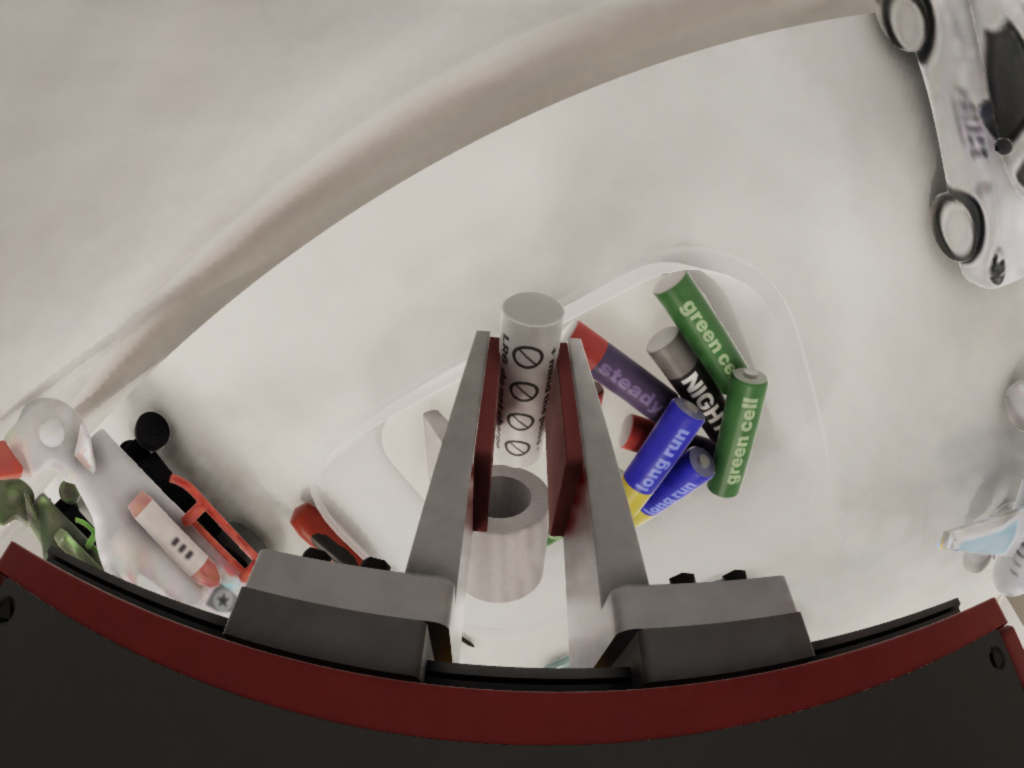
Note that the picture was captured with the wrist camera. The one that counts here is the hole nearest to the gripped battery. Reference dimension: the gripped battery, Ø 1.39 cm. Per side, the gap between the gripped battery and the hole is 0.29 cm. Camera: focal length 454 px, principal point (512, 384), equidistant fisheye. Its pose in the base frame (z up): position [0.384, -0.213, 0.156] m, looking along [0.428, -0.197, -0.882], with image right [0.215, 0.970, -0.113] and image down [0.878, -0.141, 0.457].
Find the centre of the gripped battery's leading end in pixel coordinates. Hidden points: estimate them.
(516, 453)
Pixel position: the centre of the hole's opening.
(499, 496)
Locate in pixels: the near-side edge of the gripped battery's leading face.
(516, 471)
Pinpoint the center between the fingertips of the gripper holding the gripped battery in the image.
(524, 377)
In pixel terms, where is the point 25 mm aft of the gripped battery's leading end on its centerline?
(524, 391)
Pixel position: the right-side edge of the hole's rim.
(531, 497)
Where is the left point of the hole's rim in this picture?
(467, 494)
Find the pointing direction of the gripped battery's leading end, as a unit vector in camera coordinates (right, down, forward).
[-0.07, 0.74, 0.67]
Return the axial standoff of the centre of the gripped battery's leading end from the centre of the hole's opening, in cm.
1.6
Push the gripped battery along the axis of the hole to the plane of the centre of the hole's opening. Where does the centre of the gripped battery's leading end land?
(514, 495)
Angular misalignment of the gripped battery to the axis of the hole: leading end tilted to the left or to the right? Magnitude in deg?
2° left
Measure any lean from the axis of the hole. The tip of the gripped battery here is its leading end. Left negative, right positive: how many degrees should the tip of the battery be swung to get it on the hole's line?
2°
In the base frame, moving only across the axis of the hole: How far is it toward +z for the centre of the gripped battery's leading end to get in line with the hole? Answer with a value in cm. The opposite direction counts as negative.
0.1
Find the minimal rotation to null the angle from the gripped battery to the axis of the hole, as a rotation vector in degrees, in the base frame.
[-3, -14, 4]
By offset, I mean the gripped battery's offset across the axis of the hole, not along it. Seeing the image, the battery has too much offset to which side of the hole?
The right
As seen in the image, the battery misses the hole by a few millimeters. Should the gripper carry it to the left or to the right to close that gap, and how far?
To the left, 5 mm
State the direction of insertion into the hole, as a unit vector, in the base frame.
[0.97, -0.25, 0.00]
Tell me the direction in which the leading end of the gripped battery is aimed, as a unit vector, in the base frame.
[0.92, -0.30, -0.24]
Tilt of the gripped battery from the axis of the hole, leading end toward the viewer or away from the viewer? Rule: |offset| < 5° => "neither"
Away
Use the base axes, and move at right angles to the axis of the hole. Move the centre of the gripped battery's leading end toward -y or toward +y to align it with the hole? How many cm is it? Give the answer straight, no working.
0.5 cm -y
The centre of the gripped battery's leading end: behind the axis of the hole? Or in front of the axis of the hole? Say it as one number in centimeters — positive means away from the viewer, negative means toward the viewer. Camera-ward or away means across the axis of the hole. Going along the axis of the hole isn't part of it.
0.0
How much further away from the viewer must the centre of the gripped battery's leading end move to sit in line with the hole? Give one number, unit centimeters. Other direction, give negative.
0.0
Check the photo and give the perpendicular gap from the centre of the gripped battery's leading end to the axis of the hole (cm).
0.5
